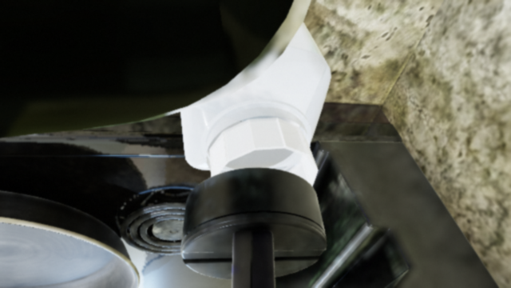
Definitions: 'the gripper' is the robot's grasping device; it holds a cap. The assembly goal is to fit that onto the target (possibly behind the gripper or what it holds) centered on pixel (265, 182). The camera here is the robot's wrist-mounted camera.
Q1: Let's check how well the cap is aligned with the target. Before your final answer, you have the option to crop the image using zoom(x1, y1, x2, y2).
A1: zoom(140, 28, 400, 288)
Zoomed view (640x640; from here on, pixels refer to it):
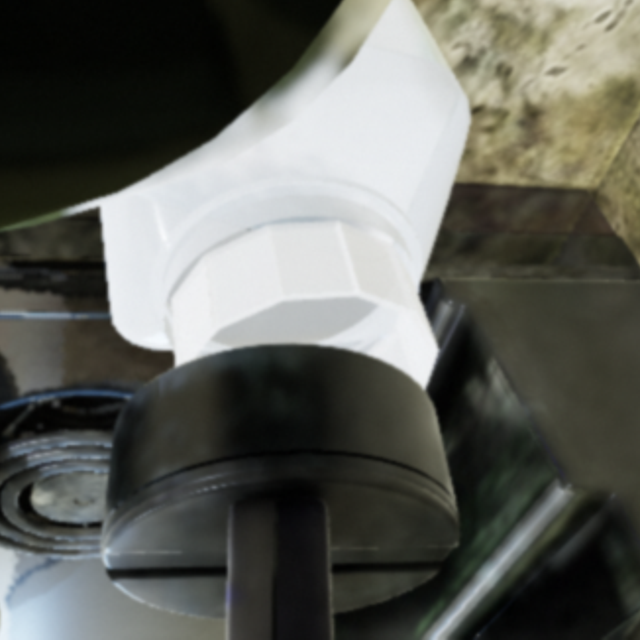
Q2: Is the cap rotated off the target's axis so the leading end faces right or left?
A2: Right
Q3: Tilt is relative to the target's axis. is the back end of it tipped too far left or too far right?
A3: left
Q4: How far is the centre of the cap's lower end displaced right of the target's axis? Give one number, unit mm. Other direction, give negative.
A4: -7.5
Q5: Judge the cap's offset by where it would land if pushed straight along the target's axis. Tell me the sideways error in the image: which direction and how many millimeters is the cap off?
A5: Left, 7.5 mm
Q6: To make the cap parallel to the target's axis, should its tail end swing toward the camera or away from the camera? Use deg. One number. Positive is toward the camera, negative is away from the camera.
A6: +1
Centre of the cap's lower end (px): (275, 438)
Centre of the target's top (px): (308, 381)
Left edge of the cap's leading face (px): (118, 455)
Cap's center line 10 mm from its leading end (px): (279, 492)
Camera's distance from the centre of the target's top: 13.7 cm
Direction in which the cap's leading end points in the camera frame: [-0.06, -0.75, 0.66]
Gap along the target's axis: 11.0 mm
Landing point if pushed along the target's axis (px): (267, 386)
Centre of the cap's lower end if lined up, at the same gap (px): (318, 432)
